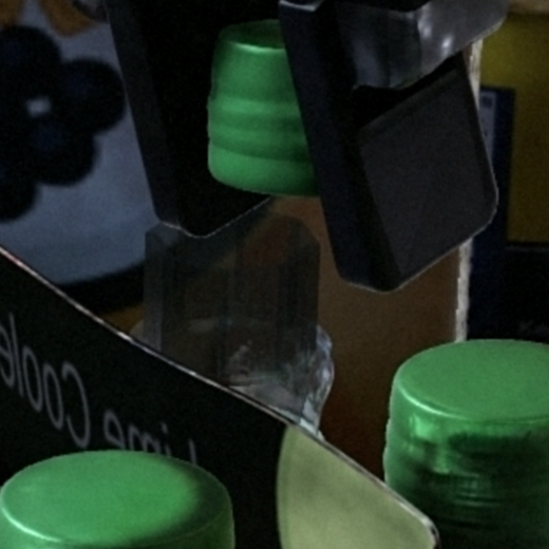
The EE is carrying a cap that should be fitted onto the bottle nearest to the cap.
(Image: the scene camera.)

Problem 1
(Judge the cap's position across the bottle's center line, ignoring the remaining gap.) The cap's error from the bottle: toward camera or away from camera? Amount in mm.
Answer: Toward camera, 4.9 mm.
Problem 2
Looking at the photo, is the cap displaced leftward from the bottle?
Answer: No
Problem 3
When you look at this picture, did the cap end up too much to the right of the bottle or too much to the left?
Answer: right
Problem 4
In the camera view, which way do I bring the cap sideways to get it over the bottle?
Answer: To the left
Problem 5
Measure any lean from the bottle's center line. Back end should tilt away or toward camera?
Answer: toward
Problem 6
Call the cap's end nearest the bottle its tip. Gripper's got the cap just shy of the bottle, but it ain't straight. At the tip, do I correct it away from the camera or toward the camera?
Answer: Away
